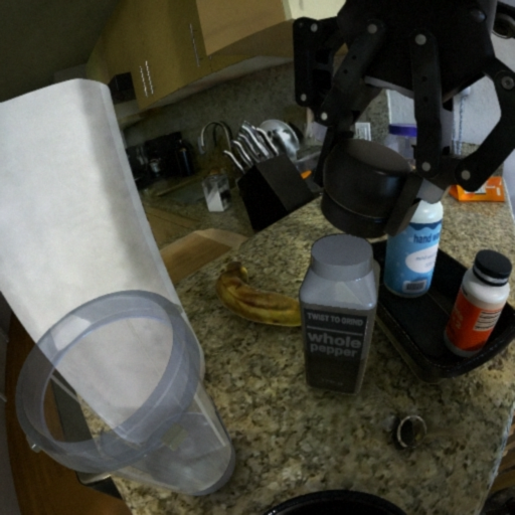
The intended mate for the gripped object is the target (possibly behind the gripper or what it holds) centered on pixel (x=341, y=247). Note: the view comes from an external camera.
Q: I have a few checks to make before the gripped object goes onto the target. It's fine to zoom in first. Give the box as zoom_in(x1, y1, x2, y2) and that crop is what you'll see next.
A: zoom_in(270, 110, 440, 280)
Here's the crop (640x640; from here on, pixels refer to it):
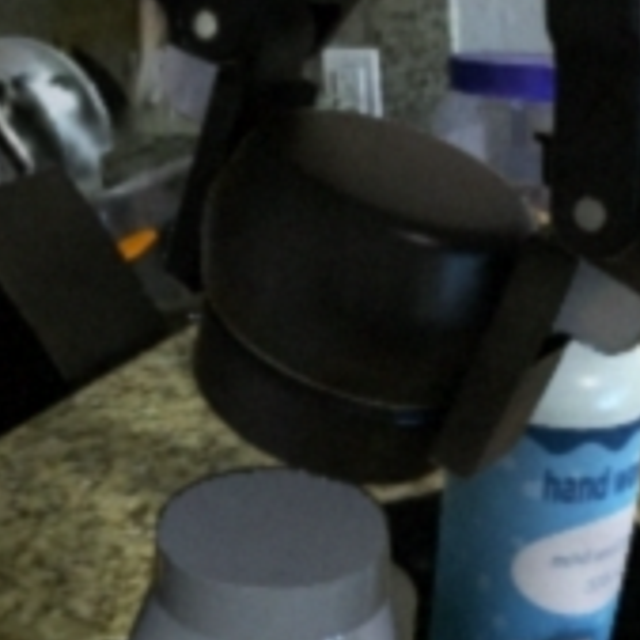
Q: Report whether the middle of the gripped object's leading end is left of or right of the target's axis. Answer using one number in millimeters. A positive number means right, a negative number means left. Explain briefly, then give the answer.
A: Lower end at (326, 391), target at (271, 520)
Gap along the axis ≈ 22.5 mm
Pushed straight on, it lands at (326, 508)
Its miss has a component of 54.4 px right
Scale that way ≈ 5.59 px/mm
Offset = 54.4 / 5.59 = 9.7 mm
Final answer: 9.7
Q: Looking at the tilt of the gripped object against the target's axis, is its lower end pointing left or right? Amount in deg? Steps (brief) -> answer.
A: Lower end at (326, 391)
30 mm back along its center line: (378, 236)
If it were straight, that would be at (321, 215)
The difference has a component of 53.7 px right
At about 6.41 px/mm, that's 53.7 / 6.41 = 8.4 mm
Its upper end leans asin(8.4 / 30) = 16° that way, so its lower end points left
Final answer: 16° left
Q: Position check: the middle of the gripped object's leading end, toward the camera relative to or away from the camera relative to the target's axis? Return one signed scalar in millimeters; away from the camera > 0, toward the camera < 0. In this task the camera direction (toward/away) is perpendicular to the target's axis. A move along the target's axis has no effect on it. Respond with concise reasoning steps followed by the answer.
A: Lower end at (326, 391), target at (271, 520)
Gap along the axis ≈ 22.5 mm
Pushed straight on, it lands at (326, 508)
Its miss has a component of 13.0 px away from the camera
Scale that way ≈ 2.88 px/mm
Offset = 13.0 / 2.88 = 4.5 mm
Final answer: 4.5
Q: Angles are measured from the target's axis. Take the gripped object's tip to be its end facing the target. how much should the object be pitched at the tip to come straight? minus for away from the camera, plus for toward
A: +12°
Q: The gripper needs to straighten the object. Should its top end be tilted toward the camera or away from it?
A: away
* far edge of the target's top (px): (274, 464)
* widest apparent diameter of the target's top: 235 px
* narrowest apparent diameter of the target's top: 123 px
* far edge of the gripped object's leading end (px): (328, 318)
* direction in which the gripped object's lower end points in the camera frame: [-0.04, 0.67, 0.74]
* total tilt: 20°
